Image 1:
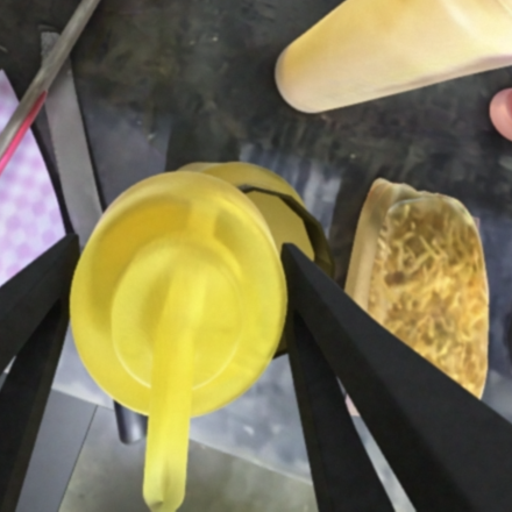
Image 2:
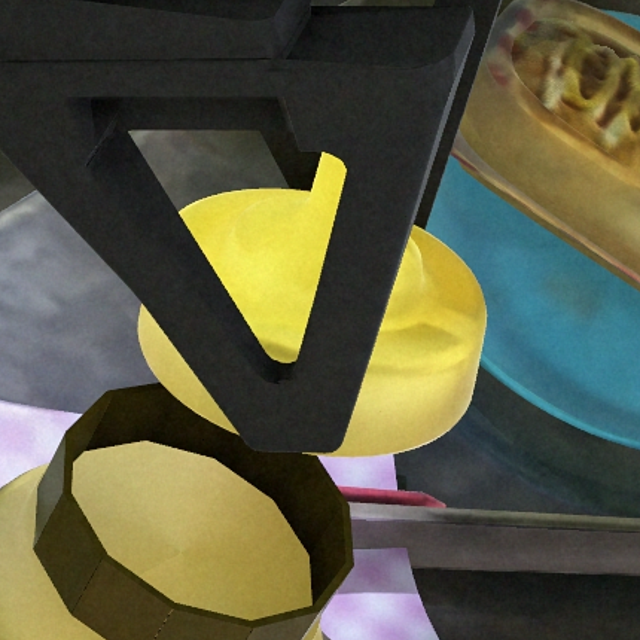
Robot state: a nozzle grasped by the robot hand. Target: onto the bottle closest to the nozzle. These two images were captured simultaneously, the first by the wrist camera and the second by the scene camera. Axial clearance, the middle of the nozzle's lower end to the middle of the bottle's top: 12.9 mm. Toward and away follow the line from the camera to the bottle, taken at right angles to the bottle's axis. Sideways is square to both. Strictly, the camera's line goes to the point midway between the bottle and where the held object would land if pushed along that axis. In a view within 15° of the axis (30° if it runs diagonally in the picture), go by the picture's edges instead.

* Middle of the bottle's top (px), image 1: (260, 269)
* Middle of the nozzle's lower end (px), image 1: (180, 268)
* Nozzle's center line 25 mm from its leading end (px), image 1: (175, 335)
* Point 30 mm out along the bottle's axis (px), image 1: (294, 306)
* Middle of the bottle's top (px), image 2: (211, 499)
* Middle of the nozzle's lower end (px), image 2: (305, 357)
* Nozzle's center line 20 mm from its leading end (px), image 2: (326, 254)
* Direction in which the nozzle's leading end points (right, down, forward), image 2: [-0.19, 0.81, 0.56]
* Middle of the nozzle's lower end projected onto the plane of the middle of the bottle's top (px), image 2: (274, 409)
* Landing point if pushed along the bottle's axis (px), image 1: (178, 256)

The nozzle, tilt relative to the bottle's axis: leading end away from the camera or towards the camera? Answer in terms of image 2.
Towards

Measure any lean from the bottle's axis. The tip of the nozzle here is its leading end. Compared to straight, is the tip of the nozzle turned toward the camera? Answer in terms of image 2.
Yes

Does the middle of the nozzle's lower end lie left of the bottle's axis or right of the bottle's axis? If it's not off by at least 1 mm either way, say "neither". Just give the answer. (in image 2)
Right

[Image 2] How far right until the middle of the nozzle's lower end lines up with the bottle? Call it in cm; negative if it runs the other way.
-0.15

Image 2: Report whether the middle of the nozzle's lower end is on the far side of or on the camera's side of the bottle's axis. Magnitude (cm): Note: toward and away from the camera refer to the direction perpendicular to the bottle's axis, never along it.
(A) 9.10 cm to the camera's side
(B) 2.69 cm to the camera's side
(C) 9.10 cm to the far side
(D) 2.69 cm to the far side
D

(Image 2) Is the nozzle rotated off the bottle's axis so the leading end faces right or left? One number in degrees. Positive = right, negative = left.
16

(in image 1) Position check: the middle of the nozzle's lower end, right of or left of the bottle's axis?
Left

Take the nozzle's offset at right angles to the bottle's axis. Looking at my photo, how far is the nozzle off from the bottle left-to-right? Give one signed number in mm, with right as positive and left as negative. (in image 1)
-20.4 mm
